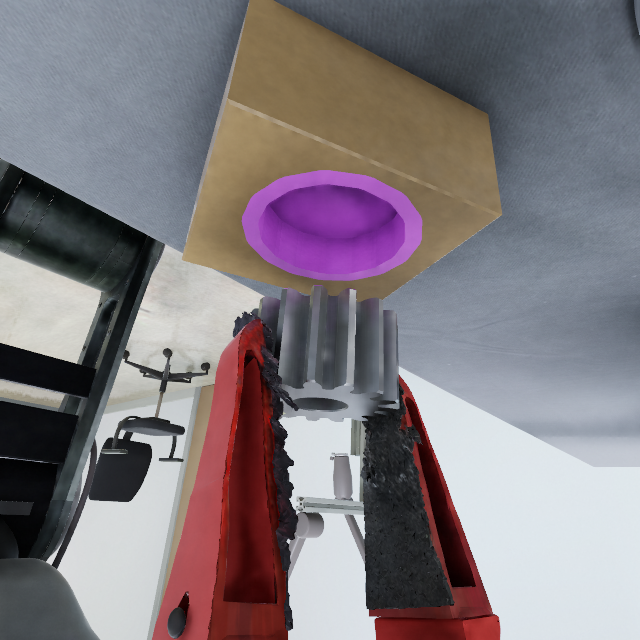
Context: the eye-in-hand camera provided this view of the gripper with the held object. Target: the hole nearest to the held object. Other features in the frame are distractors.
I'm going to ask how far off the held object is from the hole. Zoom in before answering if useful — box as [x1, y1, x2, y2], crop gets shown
[150, 120, 460, 430]
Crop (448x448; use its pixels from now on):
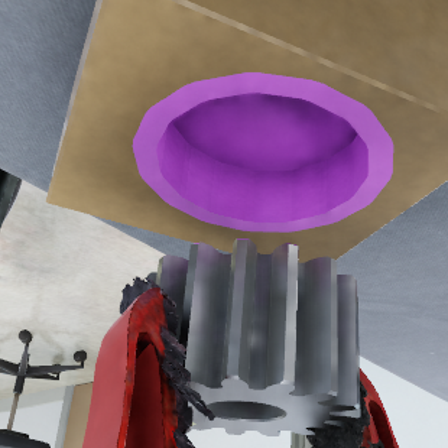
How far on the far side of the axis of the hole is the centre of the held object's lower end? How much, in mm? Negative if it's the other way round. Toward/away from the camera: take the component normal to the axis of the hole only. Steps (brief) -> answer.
Leading end at [252, 290], hole at [262, 168]
Gap along the axis ≈ 24.9 mm
Pushed straight in, it lands at [259, 187]
Its miss has a component of 19.2 px farther from the camera
Scale that way ≈ 2.7 px/mm
Offset = 19.2 / 2.7 = 7.1 mm
Final answer: 7.1
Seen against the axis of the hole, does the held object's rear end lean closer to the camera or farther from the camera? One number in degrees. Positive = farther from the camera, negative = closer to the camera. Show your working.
If it were straight, the held object would be seen about 66° from end-on
It's seen about 65° from end-on
Its rear end leans 66 - 65 = 1° closer to the camera, so its leading end points farther from the camera
Final answer: -1
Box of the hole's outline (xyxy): [157, 93, 368, 222]
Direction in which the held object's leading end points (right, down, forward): [0.06, -0.90, 0.43]
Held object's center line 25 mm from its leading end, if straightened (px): [244, 413]
